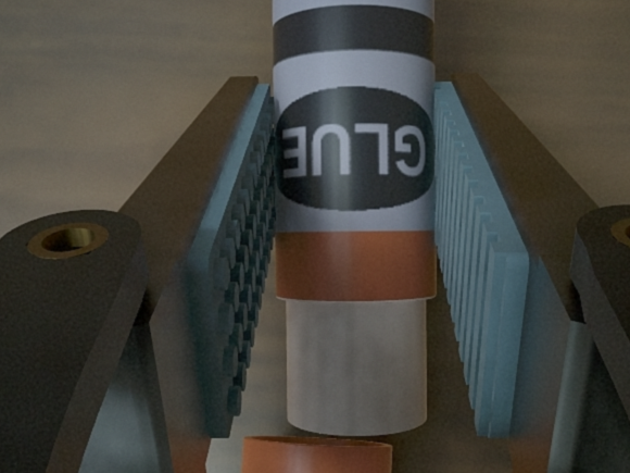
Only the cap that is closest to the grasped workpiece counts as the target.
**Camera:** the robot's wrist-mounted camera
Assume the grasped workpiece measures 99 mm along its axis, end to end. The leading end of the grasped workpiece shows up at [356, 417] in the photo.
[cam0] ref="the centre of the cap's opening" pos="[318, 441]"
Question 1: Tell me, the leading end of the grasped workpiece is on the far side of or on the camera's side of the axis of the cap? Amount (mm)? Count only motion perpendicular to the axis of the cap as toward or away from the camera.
Unclear from this view: probably between 21.0 mm to the camera's side and 6.0 mm to the camera's side. I'd look again from closer, or from another side.
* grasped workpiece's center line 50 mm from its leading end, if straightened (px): [370, 130]
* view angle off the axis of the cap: 87 degrees
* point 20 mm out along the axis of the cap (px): [324, 326]
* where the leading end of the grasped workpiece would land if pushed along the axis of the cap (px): [355, 446]
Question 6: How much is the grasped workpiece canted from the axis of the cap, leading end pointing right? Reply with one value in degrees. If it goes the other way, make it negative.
4
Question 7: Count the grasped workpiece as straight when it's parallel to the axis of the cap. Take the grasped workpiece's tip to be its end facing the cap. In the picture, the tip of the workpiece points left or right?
right
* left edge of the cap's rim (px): [251, 437]
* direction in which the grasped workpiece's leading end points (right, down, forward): [0.01, 1.00, 0.02]
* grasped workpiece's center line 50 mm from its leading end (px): [354, 111]
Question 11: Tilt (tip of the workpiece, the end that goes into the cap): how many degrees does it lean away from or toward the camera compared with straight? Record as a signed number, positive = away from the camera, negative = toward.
13°
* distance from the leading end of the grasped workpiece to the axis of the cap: 10.9 mm
